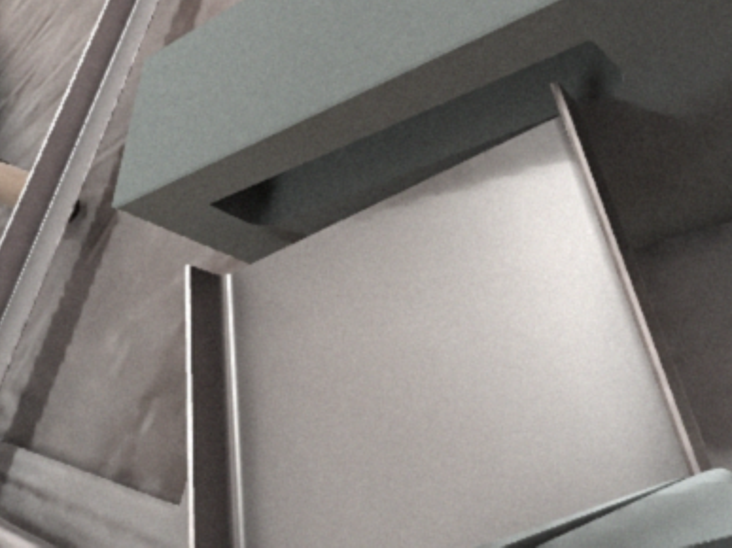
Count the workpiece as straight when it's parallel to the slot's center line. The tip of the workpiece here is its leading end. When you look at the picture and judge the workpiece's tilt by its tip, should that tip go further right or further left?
The tip should go further right.
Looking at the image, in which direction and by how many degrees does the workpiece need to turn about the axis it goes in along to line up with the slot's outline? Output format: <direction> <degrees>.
counterclockwise 4
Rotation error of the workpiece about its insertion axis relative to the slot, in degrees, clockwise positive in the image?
+4
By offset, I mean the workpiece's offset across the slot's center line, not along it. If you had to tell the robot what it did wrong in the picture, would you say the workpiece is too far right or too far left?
I'd say it's too far left.
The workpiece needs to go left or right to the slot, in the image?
Right
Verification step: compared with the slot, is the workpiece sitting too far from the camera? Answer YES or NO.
YES
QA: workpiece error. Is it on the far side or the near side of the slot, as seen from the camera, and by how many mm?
Far side, 4 mm
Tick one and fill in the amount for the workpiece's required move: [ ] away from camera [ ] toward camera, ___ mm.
Toward camera, 4 mm
